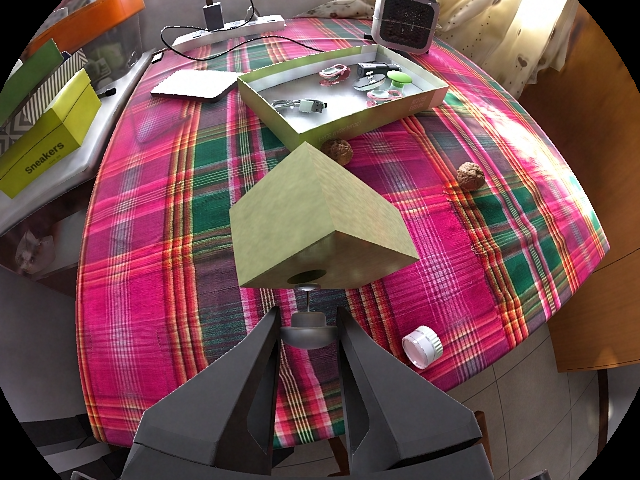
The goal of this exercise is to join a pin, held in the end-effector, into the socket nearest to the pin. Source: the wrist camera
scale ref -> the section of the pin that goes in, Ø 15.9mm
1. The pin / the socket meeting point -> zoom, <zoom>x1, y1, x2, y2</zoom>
<zoom>240, 220, 380, 360</zoom>
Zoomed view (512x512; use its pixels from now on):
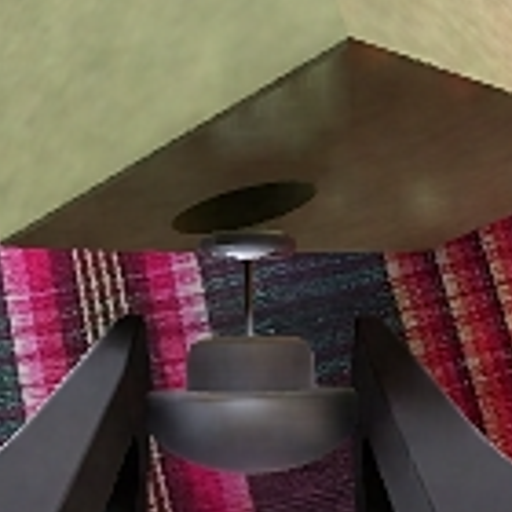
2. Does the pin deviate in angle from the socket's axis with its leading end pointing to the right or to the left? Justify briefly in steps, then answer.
Leading end at (247, 233)
30 mm back along its center line: (253, 470)
If it were straight, that would be at (310, 463)
The difference has a component of 57.3 px to the left
At about 8.23 px/mm, that's 57.3 / 8.23 = 7.0 mm
Its rear end leans asin(7.0 / 30) = 13° that way, so its leading end points to the right
So: right
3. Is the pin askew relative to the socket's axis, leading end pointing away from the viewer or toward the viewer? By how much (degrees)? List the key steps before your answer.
If it were straight, the pin would be seen about 77° from end-on
It's seen about 82° from end-on
Its rear end leans 82 - 77 = 5° away from the viewer, so its leading end points toward the viewer
So: toward, 5°
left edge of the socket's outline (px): (171, 227)
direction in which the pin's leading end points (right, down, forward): [-0.03, -0.95, 0.31]
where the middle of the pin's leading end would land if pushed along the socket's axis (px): (240, 208)
